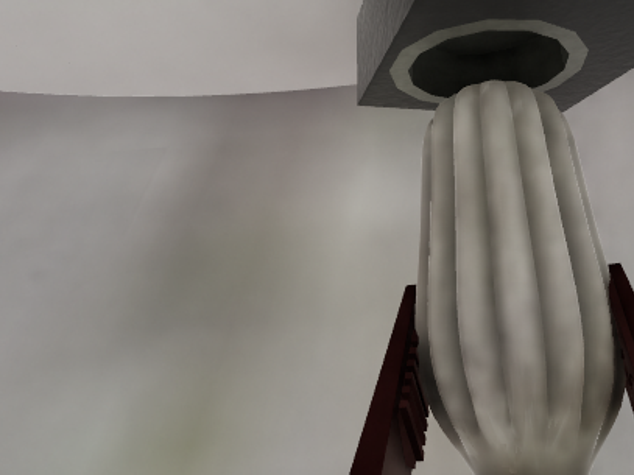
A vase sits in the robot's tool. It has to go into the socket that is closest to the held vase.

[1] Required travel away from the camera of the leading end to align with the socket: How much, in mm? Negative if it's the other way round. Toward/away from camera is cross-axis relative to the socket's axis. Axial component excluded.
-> -24.4
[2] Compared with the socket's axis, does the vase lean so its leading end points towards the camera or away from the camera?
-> Away
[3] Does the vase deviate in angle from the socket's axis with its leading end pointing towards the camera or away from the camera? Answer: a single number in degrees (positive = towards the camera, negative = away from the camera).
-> -18.7
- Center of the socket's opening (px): [488, 70]
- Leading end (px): [493, 115]
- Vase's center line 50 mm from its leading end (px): [505, 229]
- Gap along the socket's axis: 9.6 mm
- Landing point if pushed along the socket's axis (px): [491, 94]
